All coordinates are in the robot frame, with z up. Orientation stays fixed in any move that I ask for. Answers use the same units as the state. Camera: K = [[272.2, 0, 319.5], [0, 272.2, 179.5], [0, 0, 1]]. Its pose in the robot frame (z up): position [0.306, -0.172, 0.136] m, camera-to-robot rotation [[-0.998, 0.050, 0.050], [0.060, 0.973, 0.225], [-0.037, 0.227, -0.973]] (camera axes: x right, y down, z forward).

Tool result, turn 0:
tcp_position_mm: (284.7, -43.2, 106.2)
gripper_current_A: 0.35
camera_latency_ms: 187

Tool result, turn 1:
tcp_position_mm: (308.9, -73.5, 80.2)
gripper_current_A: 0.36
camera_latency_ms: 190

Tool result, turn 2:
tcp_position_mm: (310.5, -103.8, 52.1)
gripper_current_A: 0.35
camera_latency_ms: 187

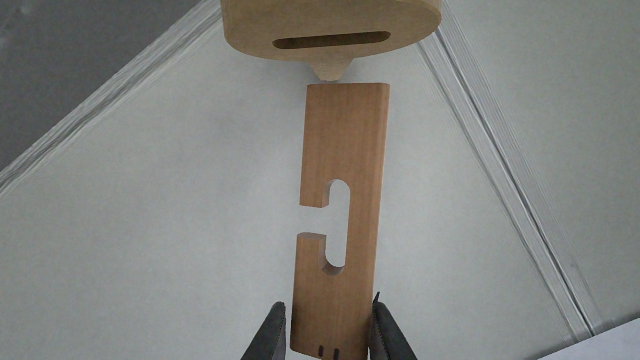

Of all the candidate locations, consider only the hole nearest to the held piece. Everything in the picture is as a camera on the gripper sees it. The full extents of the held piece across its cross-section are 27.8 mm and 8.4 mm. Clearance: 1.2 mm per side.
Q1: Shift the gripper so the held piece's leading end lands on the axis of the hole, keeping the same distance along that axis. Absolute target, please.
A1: (315.5, -103.8, 70.0)

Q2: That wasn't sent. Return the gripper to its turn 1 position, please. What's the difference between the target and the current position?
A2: (-1.6, 30.3, 28.1)

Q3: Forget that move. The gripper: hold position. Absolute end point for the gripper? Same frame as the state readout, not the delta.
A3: (310.5, -103.8, 52.1)
